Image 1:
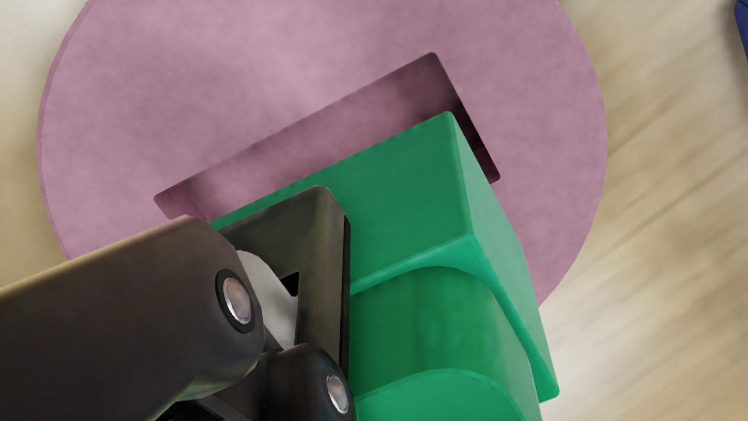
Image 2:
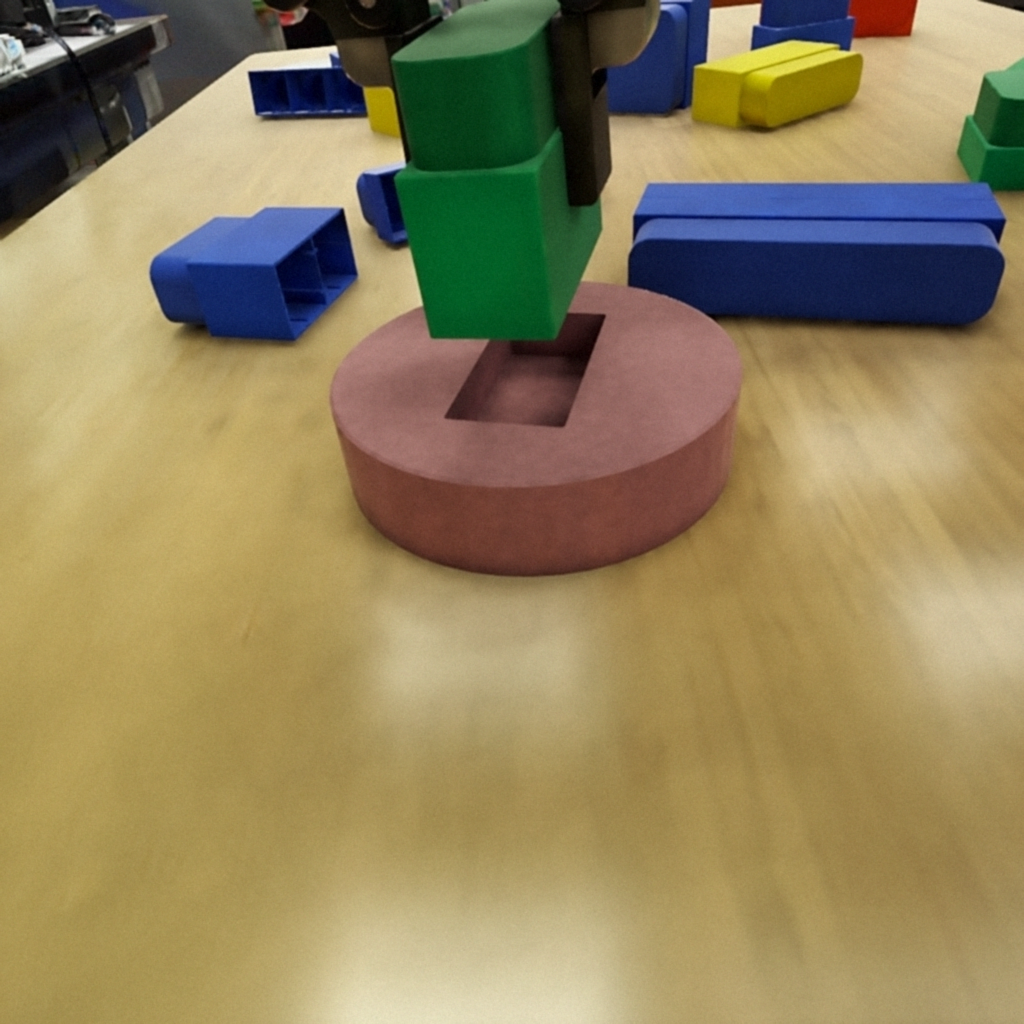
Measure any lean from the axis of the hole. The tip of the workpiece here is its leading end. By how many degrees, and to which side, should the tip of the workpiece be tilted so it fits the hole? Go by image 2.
3° to the left

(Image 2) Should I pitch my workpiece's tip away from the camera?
No.

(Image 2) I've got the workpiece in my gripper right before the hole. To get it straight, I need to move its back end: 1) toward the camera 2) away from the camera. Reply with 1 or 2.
2

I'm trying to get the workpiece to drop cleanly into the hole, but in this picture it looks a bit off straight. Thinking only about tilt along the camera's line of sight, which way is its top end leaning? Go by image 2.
Toward the camera
